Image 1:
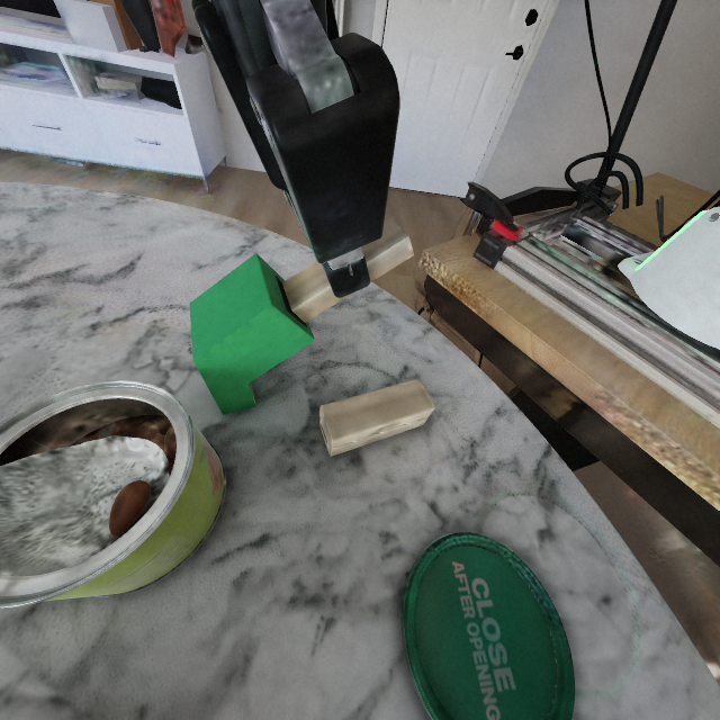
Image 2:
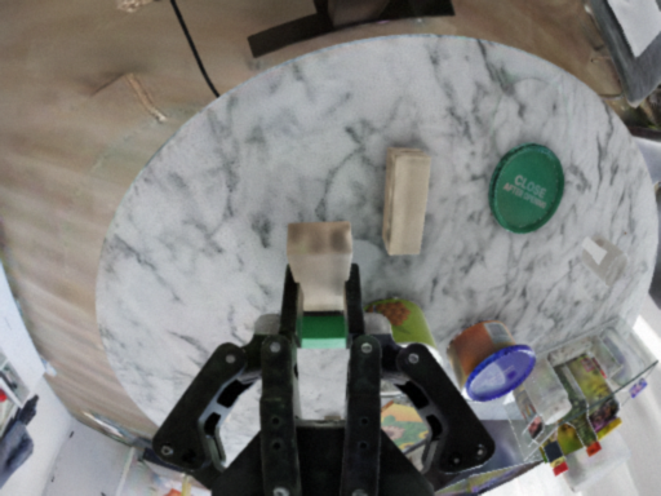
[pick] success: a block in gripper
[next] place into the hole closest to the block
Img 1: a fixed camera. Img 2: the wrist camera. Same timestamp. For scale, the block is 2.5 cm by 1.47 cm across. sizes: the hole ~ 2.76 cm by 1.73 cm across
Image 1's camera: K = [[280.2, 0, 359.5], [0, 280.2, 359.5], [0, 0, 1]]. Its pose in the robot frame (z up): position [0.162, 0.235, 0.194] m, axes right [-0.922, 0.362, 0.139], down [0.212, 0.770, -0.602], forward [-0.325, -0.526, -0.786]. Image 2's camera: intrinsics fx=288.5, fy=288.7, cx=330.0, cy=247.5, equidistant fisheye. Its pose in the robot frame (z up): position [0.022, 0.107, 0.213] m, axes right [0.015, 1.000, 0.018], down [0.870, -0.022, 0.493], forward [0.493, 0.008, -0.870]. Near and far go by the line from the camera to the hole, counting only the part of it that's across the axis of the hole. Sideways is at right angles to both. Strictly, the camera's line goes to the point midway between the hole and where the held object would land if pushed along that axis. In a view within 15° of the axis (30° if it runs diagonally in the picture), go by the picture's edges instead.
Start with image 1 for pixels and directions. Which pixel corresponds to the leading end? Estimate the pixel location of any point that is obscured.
[293, 303]

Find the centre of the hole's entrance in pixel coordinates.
[291, 301]

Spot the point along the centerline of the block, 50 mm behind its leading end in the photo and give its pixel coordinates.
[363, 258]

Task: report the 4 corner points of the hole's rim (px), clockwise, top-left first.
[277, 278], [294, 295], [305, 324], [287, 309]

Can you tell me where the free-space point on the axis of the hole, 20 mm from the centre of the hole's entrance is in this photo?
[317, 283]

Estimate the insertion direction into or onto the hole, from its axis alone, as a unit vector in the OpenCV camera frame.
[-0.84, 0.52, 0.18]

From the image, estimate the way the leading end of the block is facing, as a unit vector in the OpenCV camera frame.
[-0.86, 0.50, 0.14]

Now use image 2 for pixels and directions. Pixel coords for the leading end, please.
[323, 299]

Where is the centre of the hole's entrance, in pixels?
[319, 300]

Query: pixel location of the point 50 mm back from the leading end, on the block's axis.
[321, 265]

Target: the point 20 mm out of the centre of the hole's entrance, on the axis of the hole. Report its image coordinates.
[318, 290]

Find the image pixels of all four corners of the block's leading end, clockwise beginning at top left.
[303, 289], [343, 288], [344, 310], [303, 311]

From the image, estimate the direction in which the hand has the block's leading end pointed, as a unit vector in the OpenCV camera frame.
[0.00, 0.48, 0.88]

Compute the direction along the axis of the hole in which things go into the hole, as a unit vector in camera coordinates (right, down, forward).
[0.00, 0.44, 0.90]

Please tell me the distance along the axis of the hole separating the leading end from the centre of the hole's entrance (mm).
1 mm

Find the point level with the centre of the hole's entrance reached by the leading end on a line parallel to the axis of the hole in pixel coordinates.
[323, 300]

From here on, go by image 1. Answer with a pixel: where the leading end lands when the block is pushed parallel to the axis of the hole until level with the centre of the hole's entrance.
[292, 303]

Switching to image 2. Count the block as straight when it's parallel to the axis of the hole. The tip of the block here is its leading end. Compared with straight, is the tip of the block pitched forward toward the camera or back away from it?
The tip is pitched forward toward the camera.

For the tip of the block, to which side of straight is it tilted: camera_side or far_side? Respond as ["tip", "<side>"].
["tip", "camera_side"]

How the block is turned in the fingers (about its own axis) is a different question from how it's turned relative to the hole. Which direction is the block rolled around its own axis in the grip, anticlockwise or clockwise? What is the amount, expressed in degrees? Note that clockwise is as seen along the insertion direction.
anticlockwise, 1 degree

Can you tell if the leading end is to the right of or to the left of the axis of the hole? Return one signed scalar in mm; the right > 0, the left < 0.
2

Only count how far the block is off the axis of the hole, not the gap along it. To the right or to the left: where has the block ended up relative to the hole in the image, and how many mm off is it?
To the right, 2 mm

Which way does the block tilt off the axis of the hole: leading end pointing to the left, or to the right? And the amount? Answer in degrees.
0 degrees

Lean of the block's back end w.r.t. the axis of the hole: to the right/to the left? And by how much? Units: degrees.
0 degrees
